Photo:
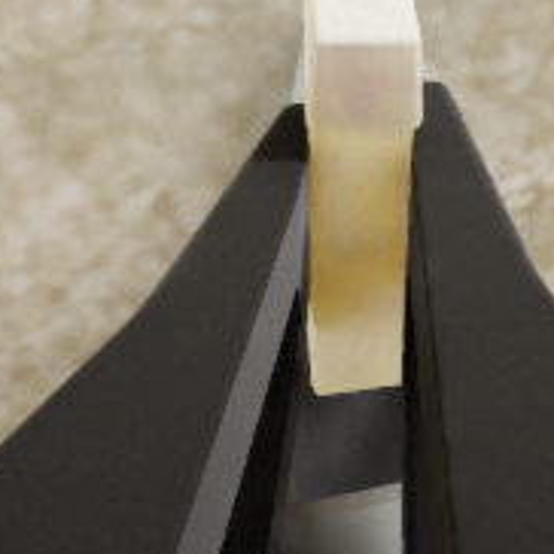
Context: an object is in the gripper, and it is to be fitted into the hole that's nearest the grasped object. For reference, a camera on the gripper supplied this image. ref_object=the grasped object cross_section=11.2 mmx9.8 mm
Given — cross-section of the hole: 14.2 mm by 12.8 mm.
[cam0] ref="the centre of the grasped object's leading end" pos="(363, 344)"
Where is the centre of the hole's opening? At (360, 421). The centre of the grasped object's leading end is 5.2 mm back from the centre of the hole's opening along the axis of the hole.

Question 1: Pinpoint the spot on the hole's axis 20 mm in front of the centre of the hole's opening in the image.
(361, 270)
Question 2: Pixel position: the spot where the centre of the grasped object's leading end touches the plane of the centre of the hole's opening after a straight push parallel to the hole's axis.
(363, 381)
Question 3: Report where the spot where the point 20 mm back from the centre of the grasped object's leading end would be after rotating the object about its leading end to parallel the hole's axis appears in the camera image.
(364, 191)
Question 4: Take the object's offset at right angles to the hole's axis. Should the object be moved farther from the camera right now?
No
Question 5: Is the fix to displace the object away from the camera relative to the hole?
No
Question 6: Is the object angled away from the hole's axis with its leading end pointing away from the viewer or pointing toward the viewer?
Away
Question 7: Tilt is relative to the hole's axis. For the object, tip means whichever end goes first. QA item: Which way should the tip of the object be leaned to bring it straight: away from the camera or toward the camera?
The tip should be leaned 6° toward the camera.
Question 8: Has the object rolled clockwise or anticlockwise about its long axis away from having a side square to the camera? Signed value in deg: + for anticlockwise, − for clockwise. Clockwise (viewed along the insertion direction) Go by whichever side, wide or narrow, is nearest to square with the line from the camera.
5
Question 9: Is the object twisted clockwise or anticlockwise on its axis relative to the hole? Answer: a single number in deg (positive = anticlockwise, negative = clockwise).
-2
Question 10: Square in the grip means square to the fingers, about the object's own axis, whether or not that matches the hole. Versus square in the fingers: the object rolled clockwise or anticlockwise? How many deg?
9 deg anticlockwise
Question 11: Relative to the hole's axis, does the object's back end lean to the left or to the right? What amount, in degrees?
0 deg
